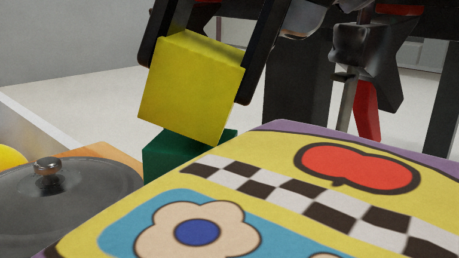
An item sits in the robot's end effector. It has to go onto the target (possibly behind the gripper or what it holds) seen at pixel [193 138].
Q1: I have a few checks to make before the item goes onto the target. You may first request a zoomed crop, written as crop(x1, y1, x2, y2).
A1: crop(110, 0, 300, 190)
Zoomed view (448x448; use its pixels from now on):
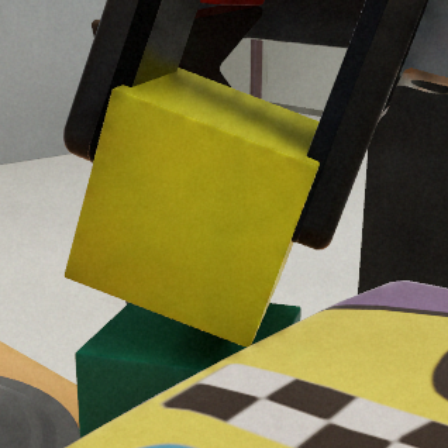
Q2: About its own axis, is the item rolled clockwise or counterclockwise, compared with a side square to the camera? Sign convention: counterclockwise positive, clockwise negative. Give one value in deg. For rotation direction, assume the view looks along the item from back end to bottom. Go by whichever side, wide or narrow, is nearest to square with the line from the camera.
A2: -8
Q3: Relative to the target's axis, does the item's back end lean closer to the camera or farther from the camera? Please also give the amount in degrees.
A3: closer, 5°
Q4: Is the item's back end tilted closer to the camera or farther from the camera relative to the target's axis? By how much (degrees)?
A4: closer, 5°
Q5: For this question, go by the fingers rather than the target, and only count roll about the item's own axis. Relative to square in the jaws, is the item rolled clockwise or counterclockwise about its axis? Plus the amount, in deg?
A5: counterclockwise, 1°
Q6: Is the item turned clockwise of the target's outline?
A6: No.
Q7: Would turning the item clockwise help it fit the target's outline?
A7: Yes.
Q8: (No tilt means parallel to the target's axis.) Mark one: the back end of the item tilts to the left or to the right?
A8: right
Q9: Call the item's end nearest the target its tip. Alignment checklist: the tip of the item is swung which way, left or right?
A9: left
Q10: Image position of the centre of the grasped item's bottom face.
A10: [182, 278]
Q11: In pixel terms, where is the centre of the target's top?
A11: [196, 326]
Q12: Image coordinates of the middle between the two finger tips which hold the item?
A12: [206, 198]
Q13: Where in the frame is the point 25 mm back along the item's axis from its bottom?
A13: [229, 131]
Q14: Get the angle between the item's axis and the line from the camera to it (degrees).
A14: 66°
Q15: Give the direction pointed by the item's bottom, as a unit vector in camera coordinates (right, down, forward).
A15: [-0.33, 0.85, 0.40]
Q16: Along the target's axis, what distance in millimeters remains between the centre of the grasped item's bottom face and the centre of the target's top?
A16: 8.0 mm
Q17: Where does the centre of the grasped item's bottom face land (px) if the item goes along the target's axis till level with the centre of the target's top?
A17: [182, 324]
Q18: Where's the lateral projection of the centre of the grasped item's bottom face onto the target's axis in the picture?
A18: [196, 280]
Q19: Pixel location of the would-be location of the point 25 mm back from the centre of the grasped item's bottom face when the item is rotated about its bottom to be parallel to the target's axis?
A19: [180, 120]
